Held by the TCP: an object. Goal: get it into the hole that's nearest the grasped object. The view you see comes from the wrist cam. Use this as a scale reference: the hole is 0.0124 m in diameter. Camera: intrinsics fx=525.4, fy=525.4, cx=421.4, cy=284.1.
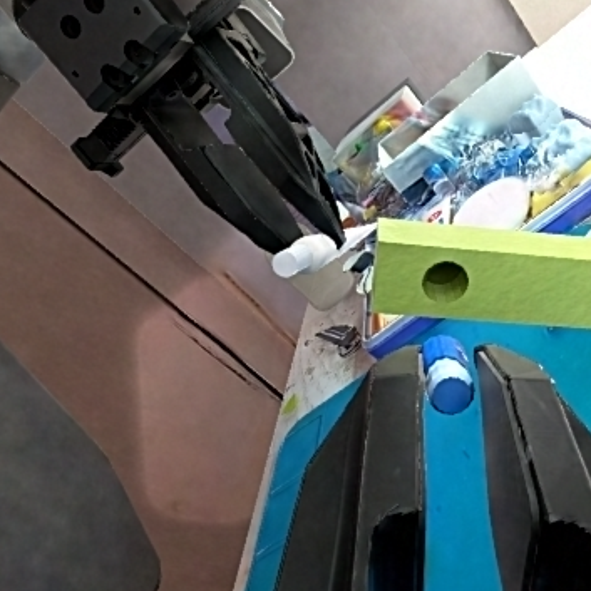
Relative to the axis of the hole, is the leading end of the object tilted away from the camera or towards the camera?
Away

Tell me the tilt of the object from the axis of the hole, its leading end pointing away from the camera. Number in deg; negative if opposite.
13

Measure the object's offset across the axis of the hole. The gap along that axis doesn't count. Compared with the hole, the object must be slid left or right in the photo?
Right

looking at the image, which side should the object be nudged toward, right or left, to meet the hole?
right

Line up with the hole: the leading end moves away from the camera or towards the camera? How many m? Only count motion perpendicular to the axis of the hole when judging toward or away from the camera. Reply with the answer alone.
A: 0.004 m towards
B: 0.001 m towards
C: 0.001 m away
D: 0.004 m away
A

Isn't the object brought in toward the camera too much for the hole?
No
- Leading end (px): (441, 357)
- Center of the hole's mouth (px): (445, 282)
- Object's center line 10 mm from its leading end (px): (446, 375)
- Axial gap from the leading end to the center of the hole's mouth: 0.028 m
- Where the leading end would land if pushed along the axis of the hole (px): (429, 299)
